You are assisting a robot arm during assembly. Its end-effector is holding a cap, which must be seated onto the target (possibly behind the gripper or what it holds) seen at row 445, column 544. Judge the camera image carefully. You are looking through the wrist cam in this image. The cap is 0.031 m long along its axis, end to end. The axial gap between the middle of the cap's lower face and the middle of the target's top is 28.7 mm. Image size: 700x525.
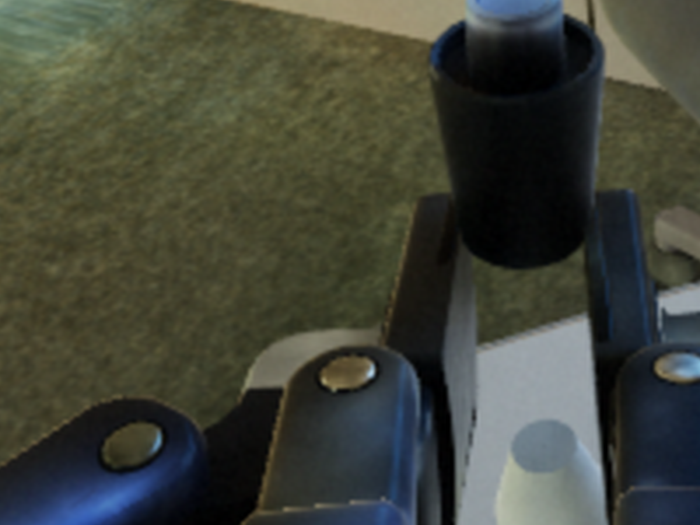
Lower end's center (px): x=525, y=226
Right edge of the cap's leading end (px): x=592, y=218
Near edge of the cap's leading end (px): x=532, y=270
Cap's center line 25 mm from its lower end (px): x=515, y=40
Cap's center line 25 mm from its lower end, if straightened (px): x=499, y=47

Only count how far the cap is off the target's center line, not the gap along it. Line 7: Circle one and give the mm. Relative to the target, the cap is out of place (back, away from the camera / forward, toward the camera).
Back, away from the camera, 7.1 mm

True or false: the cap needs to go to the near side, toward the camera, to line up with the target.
True

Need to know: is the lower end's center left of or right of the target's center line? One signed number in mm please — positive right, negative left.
1.7

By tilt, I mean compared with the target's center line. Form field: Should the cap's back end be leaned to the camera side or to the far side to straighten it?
The back end should be leaned 2° to the camera side.

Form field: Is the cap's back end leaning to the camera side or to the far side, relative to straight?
The back end leans 2° to the far side.
